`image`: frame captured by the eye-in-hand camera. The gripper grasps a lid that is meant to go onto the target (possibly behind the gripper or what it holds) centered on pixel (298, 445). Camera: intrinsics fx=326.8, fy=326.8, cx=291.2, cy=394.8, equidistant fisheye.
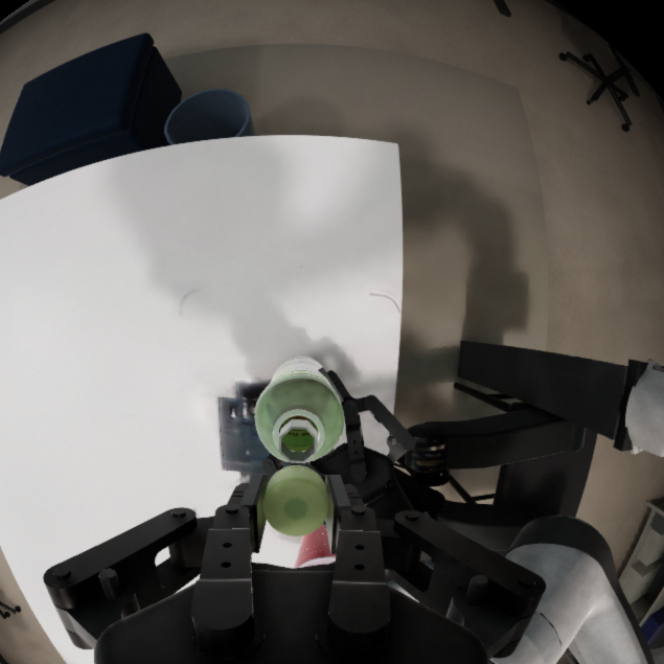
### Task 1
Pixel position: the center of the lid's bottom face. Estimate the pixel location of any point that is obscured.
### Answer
x=296, y=494
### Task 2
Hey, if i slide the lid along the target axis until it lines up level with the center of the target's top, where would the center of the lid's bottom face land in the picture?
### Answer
x=297, y=463
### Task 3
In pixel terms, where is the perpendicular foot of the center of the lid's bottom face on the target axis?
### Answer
x=296, y=472
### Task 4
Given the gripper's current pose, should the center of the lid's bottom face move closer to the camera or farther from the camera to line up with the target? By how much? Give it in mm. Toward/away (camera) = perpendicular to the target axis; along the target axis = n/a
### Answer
Closer, 11.5 mm
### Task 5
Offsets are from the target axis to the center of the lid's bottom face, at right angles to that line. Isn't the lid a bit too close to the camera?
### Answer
No
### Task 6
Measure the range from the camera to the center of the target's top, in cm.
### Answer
18.8 cm
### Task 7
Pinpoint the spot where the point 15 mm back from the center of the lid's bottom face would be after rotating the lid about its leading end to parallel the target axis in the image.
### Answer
x=295, y=510
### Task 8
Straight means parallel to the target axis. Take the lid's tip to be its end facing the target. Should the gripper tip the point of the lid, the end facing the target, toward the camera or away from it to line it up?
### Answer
Toward the camera
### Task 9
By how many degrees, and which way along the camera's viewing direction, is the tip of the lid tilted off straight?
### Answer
7.7° away from the camera
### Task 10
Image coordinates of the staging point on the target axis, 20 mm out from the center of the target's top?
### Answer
x=297, y=458
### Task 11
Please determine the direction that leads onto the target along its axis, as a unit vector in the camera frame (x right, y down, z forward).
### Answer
[0.03, -0.21, 0.98]
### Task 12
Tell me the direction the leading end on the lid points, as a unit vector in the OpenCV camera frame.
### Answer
[0.03, -0.07, 1.00]
